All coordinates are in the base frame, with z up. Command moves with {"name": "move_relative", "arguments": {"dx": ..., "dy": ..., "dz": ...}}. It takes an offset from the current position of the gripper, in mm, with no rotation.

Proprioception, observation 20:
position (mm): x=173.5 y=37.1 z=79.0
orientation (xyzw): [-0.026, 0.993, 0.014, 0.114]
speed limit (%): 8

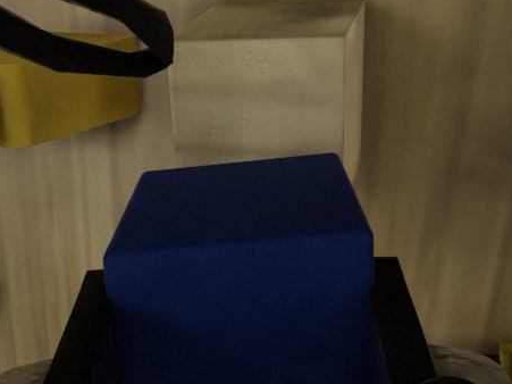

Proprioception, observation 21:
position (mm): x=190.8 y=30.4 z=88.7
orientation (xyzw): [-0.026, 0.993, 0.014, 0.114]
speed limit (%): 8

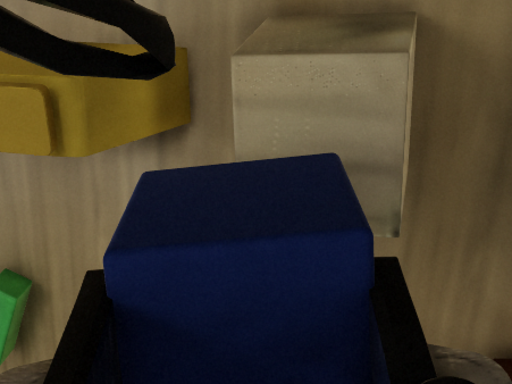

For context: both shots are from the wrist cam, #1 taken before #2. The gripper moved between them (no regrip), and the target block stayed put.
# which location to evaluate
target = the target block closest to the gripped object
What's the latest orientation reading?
[-0.026, 0.993, 0.014, 0.114]
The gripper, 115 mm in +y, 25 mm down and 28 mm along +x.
{"name": "move_relative", "arguments": {"dx": 28.0, "dy": 115.0, "dz": -25.0}}
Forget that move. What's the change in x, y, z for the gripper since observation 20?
x=17.3 y=-6.7 z=9.7
